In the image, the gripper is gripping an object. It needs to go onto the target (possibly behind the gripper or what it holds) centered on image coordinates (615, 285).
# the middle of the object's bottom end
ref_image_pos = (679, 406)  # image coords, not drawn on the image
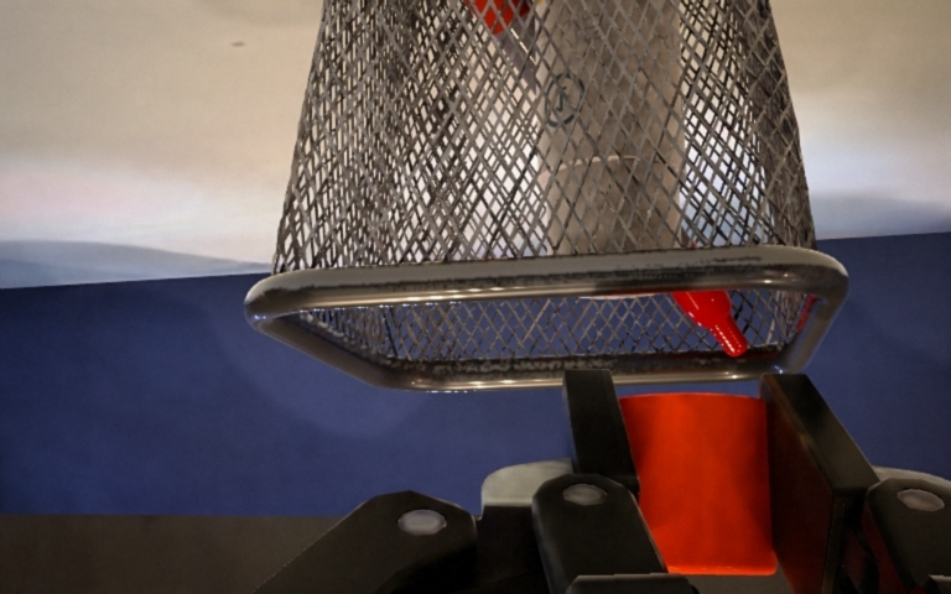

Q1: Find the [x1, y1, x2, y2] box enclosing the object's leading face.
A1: [591, 392, 769, 418]

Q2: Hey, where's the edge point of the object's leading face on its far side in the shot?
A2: (677, 418)

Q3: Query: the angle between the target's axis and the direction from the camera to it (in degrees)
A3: 77

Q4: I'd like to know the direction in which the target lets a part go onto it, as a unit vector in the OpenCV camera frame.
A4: [-0.01, -0.98, 0.21]

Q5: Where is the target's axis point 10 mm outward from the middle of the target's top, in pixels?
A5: (616, 341)

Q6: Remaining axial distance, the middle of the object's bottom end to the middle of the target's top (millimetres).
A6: 23.5 mm

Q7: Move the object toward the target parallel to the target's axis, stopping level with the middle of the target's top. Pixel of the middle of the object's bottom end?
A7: (672, 259)

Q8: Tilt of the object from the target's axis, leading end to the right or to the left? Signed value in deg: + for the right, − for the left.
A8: 1

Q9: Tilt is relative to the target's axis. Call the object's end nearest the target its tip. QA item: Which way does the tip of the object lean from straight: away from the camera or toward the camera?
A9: The tip leans 2° away from the camera.

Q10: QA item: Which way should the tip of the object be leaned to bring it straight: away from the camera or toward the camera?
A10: The tip should be leaned 2° toward the camera.

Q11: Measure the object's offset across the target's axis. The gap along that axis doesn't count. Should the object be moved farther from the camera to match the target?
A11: Yes

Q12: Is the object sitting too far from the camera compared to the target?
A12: No

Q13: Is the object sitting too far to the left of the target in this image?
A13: No

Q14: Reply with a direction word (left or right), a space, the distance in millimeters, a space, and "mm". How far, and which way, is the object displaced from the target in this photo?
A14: right 9.7 mm
